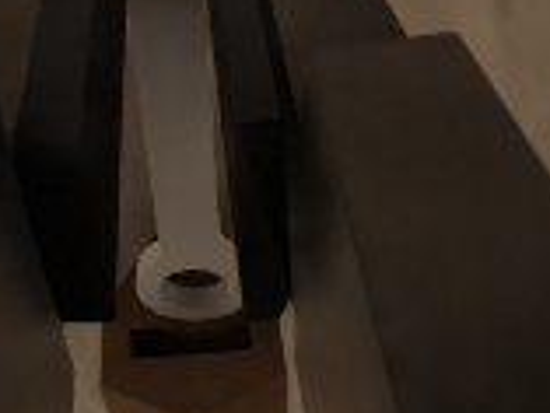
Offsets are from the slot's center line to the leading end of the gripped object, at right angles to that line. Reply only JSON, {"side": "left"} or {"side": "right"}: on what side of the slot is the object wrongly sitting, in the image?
{"side": "right"}

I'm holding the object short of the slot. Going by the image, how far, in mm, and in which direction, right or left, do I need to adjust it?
1.6 mm, left

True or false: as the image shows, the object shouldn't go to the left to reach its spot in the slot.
False

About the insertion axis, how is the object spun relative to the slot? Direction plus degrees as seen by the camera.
CW 4°

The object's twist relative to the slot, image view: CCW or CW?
CW

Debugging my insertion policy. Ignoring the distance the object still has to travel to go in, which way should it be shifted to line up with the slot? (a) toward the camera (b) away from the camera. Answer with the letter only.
a
